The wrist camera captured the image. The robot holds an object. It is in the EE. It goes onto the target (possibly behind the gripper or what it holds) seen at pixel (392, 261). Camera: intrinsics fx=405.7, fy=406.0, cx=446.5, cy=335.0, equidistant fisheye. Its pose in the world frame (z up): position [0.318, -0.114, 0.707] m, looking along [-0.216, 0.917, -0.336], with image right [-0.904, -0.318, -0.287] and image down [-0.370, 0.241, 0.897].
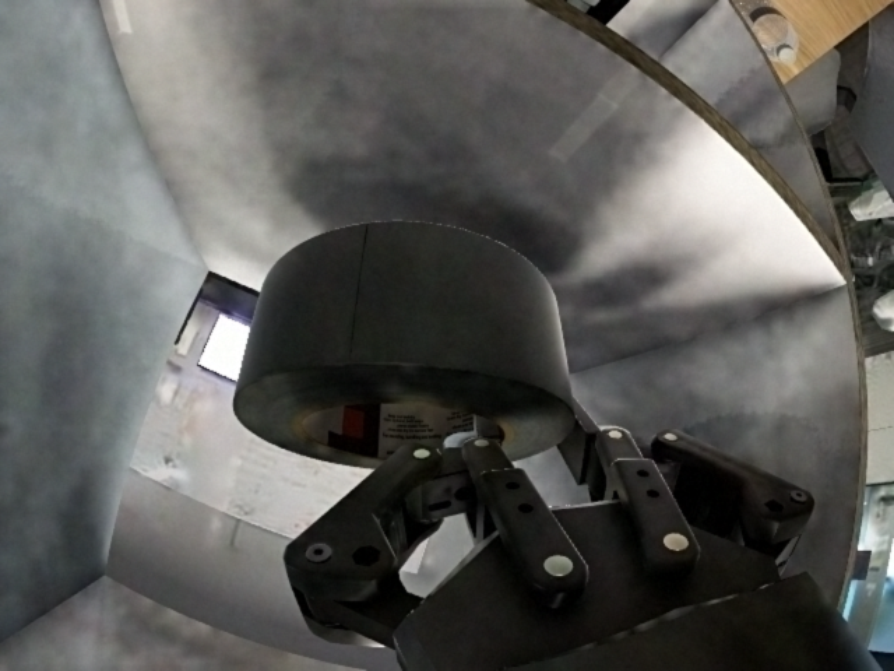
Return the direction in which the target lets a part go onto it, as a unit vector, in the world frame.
[0.00, 0.00, -1.00]

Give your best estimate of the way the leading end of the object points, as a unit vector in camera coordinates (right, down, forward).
[0.00, -0.86, 0.51]

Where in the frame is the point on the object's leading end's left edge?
x=260, y=304

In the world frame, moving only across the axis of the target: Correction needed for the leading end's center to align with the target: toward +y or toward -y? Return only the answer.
+y

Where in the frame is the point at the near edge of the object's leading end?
x=444, y=223

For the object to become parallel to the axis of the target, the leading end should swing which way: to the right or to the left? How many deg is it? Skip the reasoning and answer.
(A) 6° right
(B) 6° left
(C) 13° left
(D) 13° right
D

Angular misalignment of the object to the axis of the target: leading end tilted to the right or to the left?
Left

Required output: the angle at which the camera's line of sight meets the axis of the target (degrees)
63

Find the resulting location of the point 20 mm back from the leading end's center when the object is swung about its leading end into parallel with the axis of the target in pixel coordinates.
x=392, y=372

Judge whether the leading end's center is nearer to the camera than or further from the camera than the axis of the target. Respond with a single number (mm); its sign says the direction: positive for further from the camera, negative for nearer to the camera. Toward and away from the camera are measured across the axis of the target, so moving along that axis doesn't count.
-18.0

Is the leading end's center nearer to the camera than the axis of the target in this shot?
Yes

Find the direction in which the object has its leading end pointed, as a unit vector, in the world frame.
[0.21, 0.26, -0.94]

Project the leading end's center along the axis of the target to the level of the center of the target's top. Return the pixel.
x=432, y=258

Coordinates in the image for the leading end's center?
x=407, y=329

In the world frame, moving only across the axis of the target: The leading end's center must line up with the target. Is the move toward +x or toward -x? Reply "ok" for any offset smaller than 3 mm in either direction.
+x

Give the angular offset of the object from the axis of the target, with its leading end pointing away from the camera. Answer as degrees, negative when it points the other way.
14

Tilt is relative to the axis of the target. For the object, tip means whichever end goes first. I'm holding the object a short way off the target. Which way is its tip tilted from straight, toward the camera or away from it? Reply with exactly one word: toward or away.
away
